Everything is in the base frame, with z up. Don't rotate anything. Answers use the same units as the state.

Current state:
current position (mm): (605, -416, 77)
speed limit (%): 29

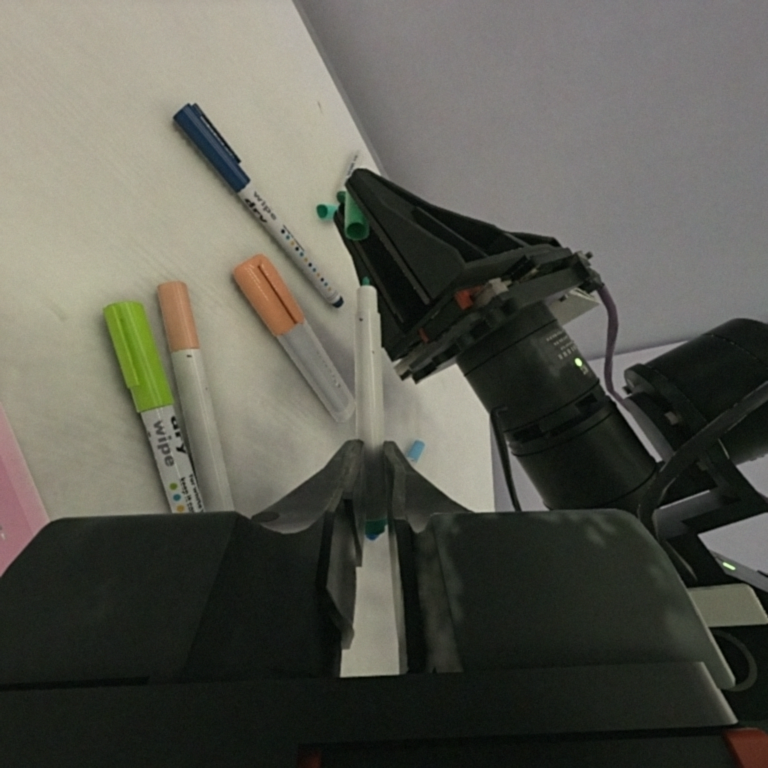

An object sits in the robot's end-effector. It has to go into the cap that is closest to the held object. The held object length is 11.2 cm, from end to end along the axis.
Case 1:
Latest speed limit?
29%

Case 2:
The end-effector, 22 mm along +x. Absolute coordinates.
(627, -416, 77)
